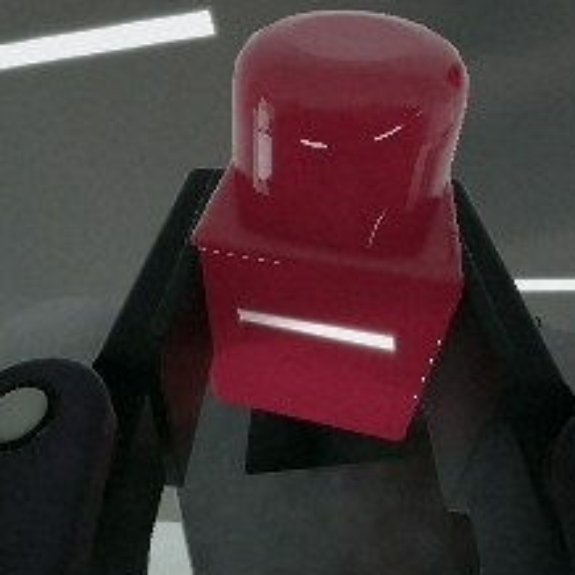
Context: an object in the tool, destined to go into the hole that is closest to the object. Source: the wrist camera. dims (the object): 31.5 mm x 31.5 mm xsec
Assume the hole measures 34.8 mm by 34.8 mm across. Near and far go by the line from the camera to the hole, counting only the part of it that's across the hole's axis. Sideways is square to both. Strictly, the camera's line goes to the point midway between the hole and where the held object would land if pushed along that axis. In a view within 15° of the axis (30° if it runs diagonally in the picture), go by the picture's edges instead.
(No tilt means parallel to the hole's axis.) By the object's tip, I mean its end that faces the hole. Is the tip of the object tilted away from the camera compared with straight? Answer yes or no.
yes
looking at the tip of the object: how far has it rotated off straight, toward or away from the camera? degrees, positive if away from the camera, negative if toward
+13°
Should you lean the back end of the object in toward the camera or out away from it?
away
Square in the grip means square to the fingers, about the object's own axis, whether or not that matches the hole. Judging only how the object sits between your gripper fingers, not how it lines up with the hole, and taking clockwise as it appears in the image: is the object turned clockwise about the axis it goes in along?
Yes
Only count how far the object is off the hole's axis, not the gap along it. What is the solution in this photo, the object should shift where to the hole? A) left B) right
A
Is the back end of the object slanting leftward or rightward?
It slants rightward.
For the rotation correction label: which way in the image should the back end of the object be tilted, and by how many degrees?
Left, 21°
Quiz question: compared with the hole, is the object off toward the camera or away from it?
Toward it
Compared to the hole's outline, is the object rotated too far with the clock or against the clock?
with
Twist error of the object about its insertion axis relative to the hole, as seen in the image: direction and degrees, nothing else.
clockwise 9°
